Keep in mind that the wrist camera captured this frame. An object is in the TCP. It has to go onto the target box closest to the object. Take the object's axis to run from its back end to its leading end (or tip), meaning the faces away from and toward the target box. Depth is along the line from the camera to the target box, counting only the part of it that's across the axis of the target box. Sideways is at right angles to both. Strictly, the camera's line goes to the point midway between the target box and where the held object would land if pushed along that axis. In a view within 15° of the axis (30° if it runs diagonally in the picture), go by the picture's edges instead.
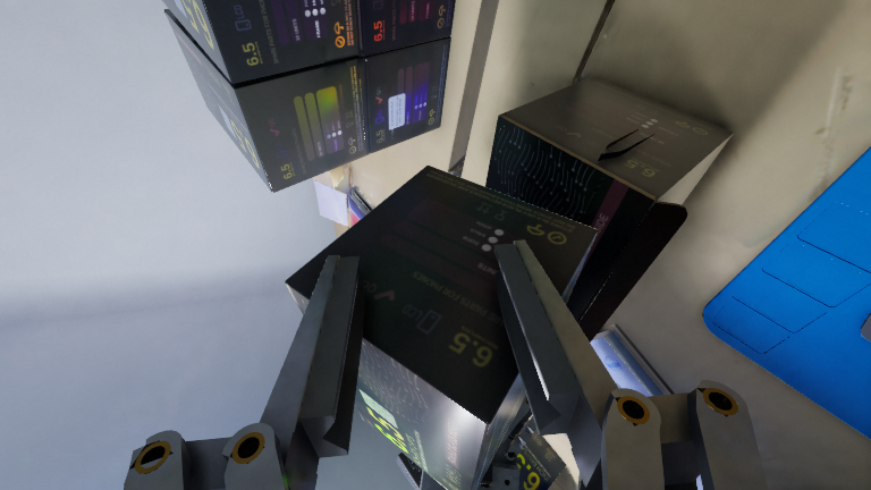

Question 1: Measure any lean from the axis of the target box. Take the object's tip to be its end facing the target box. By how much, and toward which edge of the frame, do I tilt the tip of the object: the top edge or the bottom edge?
15° toward the bottom edge

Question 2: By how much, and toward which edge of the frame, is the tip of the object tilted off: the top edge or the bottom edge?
15° toward the top edge

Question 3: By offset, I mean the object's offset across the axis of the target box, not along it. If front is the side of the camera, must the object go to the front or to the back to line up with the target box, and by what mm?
To the front, 16.2 mm.

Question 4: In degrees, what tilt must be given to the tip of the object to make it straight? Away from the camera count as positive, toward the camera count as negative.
-4°

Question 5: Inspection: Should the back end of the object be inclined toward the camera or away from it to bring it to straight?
The back end should be inclined 4° away from the camera.

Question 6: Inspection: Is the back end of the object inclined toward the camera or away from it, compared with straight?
The back end is inclined 4° toward the camera.

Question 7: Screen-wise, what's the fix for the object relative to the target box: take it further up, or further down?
Take it further up on the screen.

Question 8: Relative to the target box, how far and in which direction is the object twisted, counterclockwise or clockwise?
It's twisted 4° counterclockwise.

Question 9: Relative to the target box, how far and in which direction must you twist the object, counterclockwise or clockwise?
Twist it 4° clockwise.
